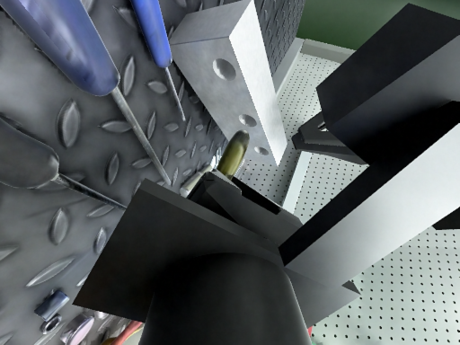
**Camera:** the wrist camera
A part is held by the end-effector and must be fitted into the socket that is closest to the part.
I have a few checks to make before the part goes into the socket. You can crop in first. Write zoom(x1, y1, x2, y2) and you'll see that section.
zoom(180, 100, 290, 210)
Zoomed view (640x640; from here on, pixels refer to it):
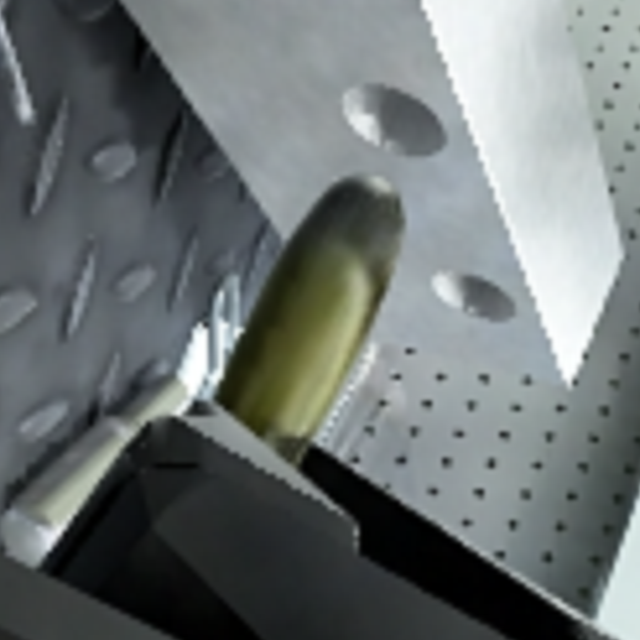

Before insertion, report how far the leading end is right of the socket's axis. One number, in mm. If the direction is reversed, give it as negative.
2.0

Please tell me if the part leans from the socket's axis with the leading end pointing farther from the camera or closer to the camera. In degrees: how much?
Farther, 2°

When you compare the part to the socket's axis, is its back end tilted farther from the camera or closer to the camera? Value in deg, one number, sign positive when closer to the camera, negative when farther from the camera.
2

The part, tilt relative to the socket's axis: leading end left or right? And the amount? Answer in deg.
0°

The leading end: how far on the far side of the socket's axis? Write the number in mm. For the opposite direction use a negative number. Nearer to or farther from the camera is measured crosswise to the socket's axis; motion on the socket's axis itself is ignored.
-6.0

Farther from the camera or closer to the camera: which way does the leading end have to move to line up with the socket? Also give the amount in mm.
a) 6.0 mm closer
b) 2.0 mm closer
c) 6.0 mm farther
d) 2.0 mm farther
c

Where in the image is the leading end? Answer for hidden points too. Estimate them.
x=373, y=191

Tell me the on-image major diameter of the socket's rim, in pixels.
112 px

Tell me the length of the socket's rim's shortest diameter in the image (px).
60 px

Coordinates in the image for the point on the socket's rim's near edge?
x=407, y=93

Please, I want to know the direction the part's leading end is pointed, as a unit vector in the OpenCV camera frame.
[0.41, -0.87, 0.29]

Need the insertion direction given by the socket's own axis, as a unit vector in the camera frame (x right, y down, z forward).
[0.42, -0.87, 0.26]

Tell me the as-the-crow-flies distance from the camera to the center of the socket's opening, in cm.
20.1 cm

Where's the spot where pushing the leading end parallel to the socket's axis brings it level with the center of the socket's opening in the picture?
x=412, y=110

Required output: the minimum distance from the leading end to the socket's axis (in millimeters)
6.3 mm
